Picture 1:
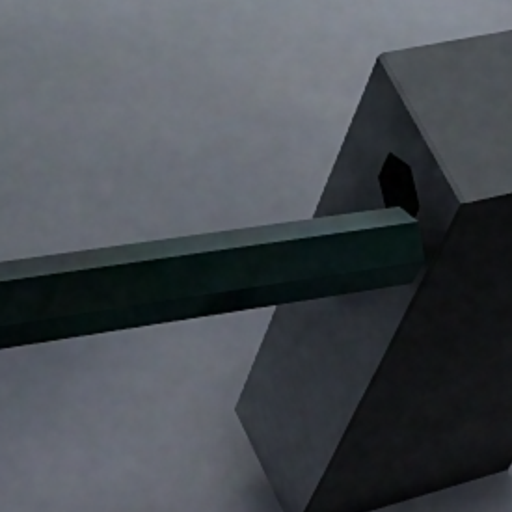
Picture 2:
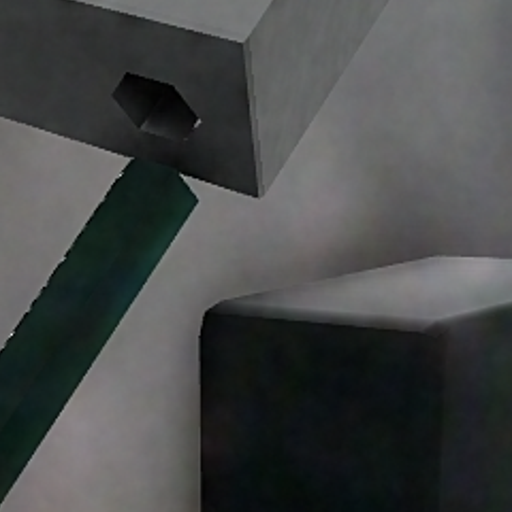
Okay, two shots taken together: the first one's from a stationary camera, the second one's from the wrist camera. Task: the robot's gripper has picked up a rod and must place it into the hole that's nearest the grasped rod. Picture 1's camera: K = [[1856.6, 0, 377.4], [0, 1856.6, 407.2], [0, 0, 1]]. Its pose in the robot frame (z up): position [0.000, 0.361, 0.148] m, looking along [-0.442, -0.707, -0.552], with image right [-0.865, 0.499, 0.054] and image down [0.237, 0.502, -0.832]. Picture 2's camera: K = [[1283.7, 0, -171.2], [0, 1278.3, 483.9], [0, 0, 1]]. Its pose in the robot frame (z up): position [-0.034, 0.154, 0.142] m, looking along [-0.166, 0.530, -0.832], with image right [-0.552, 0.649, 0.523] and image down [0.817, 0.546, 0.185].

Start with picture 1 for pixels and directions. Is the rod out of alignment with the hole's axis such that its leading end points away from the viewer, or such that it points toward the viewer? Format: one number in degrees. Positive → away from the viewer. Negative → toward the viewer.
-1

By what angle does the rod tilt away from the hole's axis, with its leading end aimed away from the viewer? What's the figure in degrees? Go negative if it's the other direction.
-1

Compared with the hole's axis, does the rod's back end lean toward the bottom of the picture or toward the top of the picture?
up

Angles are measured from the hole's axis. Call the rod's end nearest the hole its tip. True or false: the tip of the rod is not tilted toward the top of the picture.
True

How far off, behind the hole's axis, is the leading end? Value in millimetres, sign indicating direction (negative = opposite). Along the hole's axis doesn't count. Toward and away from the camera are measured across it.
-5

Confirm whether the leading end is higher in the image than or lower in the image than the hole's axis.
lower

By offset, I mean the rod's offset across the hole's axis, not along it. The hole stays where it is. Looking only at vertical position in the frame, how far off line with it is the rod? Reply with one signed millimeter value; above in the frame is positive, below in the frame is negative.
-6 mm
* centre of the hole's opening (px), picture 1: (398, 191)
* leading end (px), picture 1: (405, 245)
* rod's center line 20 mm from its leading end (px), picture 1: (227, 271)
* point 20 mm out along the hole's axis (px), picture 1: (227, 228)
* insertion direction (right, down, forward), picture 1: [0.86, -0.24, 0.44]
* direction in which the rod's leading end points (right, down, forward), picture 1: [0.88, -0.17, 0.44]
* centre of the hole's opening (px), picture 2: (155, 108)
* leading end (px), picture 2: (158, 188)
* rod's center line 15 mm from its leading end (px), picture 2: (72, 317)
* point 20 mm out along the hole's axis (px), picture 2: (31, 293)
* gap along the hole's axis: 3 mm
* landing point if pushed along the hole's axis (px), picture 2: (174, 162)
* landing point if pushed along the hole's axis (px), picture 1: (430, 239)

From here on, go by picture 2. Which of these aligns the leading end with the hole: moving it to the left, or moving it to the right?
left

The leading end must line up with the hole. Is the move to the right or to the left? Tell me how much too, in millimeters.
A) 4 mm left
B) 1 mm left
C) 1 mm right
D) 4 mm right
A
